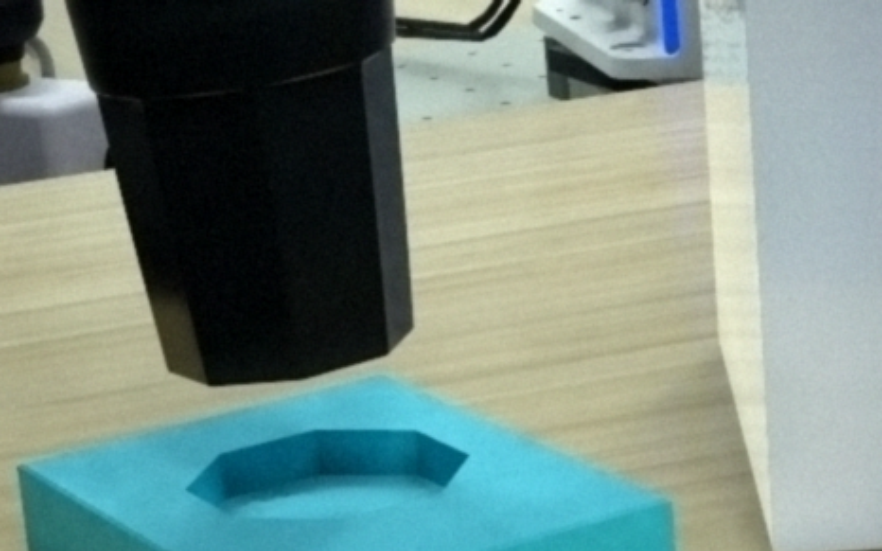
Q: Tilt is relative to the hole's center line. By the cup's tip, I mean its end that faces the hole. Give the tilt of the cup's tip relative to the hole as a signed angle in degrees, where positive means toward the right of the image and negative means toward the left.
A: +4°

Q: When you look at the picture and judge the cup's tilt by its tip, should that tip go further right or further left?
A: The tip should go further left.

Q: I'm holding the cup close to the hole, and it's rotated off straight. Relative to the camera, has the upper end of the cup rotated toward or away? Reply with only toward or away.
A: away

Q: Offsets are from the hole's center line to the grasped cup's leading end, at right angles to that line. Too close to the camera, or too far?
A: Too far.

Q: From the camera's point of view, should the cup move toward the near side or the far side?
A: Toward the near side.

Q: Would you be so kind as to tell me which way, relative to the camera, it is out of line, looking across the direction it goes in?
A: Away from the camera

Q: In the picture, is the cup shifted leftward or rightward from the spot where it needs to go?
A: It's shifted leftward.

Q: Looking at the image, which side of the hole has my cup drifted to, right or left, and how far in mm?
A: Left, 5.2 mm
